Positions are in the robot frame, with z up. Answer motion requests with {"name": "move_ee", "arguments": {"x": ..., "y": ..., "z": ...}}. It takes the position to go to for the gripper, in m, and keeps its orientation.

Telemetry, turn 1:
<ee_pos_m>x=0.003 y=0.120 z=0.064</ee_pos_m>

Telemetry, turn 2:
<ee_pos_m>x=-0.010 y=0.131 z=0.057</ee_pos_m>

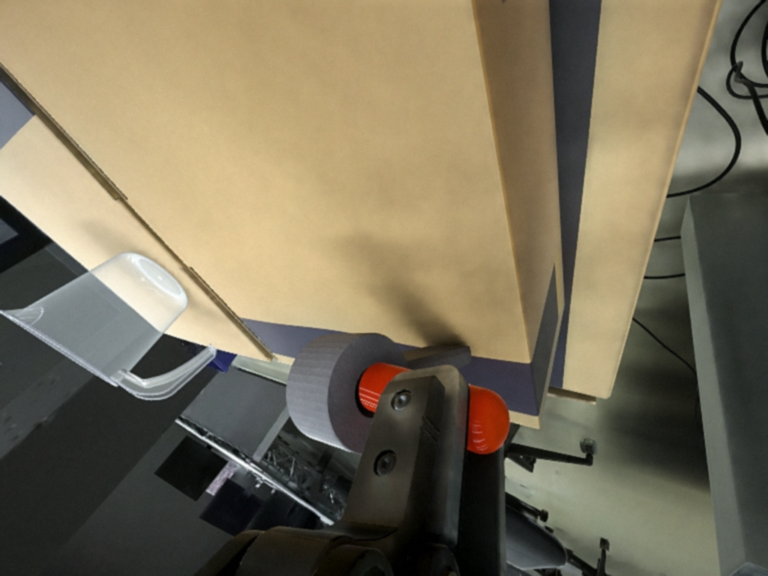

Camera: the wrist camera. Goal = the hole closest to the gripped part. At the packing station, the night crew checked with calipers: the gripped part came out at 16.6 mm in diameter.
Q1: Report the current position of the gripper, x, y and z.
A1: x=-0.010 y=0.131 z=0.057
